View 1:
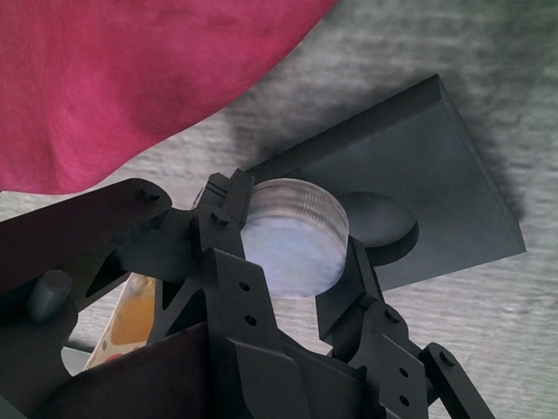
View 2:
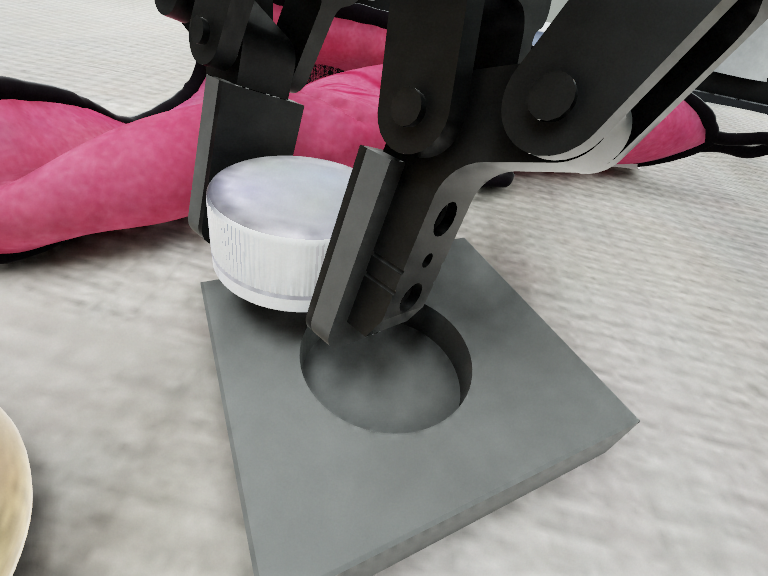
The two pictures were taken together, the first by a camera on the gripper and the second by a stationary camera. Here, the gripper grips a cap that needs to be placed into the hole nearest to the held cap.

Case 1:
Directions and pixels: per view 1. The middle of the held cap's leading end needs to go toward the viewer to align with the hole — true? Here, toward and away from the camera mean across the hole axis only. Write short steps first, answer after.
View 1: leading end at (291, 224), hole at (362, 232)
View 2: leading end at (301, 257), hole at (387, 351)
Let g be the gap along the axis, d the offset away from view 1's camera, and s the offset to the right in view 1
s ≈ -26.2 mm
In view 1 it looks -1.2 mm out along the axis: 0.72 g + 0.69 d + 0.07 s = -1.2
In view 2 it looks 17.6 mm out along the axis: 0.63 g - 0.77 d - 0.04 s = 17.6
Solving: g = 12.0 mm, d = -11.6 mm
Answer: No
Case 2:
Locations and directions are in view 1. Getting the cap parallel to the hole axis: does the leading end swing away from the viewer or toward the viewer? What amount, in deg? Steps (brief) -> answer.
Leading end at (291, 224)
10 mm back along its center line: (287, 244)
If it were straight, that would be at (286, 245)
The difference has a component of 1.2 px toward the viewer
At about 1.99 px/mm, that's 1.2 / 1.99 = 0.6 mm
Its back end leans asin(0.6 / 10) = 3° that way, so its leading end points away from the viewer
Answer: 3 degrees toward
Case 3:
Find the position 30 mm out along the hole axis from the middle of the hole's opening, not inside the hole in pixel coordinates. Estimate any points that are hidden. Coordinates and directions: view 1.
(359, 296)
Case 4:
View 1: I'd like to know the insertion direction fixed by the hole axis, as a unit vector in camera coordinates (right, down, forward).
[0.17, -0.68, 0.71]
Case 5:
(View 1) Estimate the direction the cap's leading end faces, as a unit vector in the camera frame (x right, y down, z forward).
[0.15, -0.64, 0.75]
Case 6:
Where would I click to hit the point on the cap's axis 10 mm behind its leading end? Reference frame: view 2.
(303, 221)
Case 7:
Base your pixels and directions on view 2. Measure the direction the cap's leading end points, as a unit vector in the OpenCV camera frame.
[-0.16, 0.77, 0.62]
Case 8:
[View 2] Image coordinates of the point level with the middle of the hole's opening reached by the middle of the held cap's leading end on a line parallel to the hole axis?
(301, 292)
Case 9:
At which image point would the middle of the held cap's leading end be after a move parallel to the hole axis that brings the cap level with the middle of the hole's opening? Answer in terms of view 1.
(295, 200)
